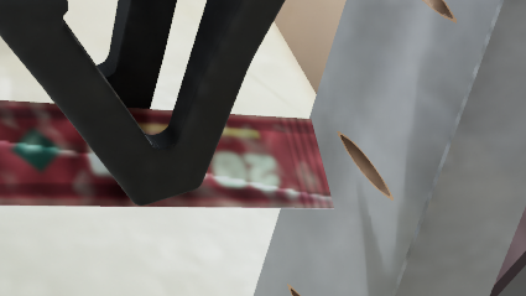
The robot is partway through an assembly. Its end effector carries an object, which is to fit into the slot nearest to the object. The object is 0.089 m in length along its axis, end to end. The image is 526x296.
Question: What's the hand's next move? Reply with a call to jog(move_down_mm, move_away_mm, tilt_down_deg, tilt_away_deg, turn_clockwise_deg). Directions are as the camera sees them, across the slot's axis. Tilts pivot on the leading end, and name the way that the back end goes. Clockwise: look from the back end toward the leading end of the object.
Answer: jog(0.2, -0.1, 1, 0, 0)
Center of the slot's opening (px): (364, 164)
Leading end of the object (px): (323, 163)
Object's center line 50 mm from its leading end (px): (115, 155)
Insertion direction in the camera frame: [0.85, 0.00, 0.52]
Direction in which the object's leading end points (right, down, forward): [0.85, 0.01, 0.53]
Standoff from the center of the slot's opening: 11 mm
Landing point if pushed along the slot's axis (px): (364, 164)
